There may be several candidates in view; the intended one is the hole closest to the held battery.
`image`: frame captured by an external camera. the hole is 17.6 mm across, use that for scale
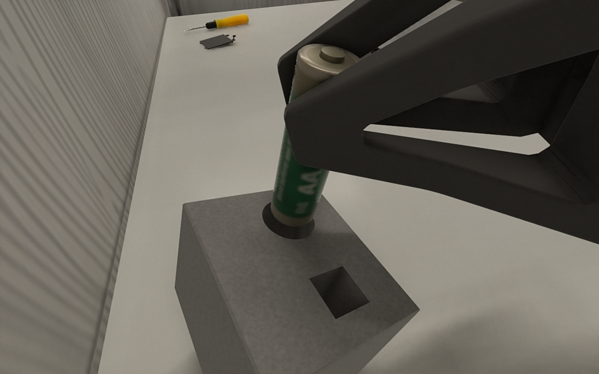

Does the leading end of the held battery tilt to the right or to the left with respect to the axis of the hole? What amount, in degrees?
Right, 4 degrees
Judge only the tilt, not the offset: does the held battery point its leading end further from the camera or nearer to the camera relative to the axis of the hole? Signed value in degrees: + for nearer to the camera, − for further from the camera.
-10
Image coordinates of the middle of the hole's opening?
(288, 218)
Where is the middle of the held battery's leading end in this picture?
(292, 210)
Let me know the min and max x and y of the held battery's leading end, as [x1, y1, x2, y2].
[270, 193, 314, 228]
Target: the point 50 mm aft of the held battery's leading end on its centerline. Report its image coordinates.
(333, 52)
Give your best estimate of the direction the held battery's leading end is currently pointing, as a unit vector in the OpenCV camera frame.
[-0.18, 0.69, 0.70]
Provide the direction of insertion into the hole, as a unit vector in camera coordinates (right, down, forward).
[-0.29, 0.76, 0.58]
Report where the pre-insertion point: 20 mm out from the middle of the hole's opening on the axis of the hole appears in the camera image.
(308, 169)
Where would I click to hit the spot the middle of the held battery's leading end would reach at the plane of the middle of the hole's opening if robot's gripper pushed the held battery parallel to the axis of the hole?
(289, 218)
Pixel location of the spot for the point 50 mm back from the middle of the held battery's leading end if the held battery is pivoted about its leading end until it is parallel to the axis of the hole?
(355, 48)
